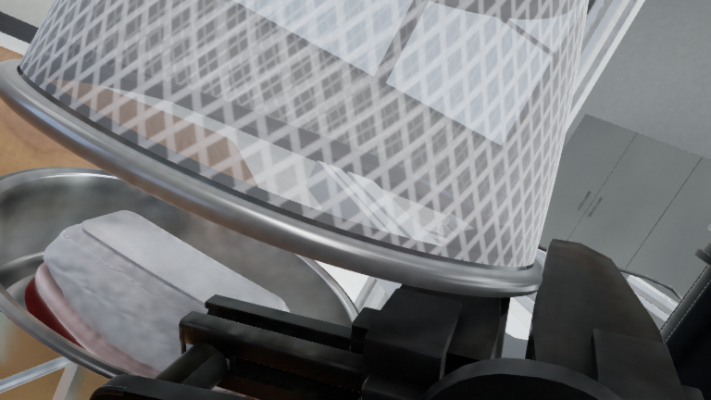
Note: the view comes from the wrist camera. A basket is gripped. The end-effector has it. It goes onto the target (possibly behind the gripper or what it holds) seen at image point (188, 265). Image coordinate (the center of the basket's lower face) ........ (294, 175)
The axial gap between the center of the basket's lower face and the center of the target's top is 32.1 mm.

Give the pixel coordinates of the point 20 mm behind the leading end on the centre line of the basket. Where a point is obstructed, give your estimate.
(327, 88)
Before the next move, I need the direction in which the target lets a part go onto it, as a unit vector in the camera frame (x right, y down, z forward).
[-0.46, 0.86, 0.21]
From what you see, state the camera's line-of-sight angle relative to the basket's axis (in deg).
80
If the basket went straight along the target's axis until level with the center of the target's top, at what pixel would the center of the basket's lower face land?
(233, 295)
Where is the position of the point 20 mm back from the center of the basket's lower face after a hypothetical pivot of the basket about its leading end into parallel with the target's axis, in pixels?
(336, 92)
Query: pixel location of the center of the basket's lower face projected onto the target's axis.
(245, 146)
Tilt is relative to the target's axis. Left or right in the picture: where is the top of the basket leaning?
Left
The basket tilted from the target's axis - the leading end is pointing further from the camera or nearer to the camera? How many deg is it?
4° nearer
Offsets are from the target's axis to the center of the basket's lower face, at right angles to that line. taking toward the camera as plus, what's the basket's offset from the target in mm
+5 mm
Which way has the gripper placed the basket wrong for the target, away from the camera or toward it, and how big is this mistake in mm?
Toward the camera, 5 mm.
